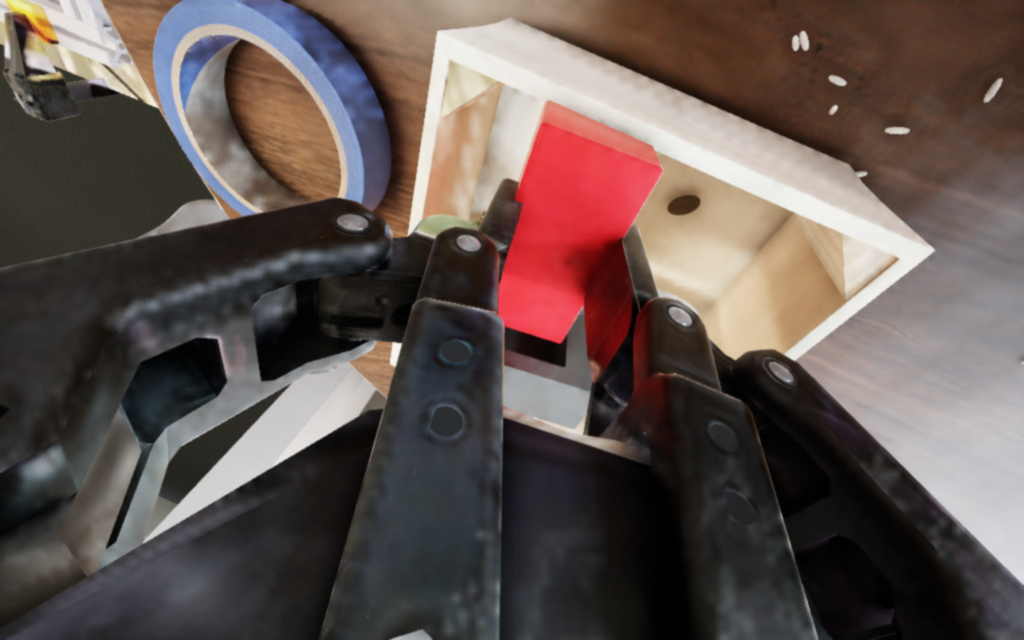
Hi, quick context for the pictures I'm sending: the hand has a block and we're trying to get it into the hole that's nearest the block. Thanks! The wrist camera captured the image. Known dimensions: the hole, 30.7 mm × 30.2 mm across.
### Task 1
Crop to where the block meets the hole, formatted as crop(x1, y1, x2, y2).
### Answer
crop(310, 60, 720, 470)
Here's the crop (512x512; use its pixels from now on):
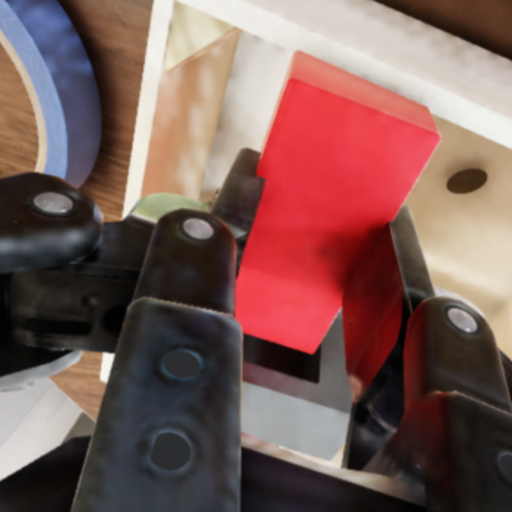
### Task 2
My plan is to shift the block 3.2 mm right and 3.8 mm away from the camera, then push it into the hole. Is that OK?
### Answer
Not yet. That move goes the wrong way. Move the block 3.2 mm right and 3.8 mm toward the camera. Then push it straight in.
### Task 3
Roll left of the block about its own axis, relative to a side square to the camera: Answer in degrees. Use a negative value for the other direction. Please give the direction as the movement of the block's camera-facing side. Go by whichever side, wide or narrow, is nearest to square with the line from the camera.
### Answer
-10
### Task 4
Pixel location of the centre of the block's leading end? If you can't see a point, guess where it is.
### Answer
(265, 303)
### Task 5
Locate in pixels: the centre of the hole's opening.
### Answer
(268, 326)
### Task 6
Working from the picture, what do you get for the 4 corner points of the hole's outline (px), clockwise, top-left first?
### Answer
(224, 276), (323, 308), (319, 384), (202, 348)
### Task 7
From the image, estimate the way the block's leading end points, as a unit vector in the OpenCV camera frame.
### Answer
[-0.30, 0.68, 0.66]
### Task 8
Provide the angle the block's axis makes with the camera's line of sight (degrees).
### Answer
51
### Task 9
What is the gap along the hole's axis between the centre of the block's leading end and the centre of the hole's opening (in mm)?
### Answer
3.8
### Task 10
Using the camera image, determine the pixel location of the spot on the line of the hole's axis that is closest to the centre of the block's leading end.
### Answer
(272, 316)
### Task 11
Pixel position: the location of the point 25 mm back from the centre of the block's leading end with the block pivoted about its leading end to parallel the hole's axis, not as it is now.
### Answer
(297, 228)
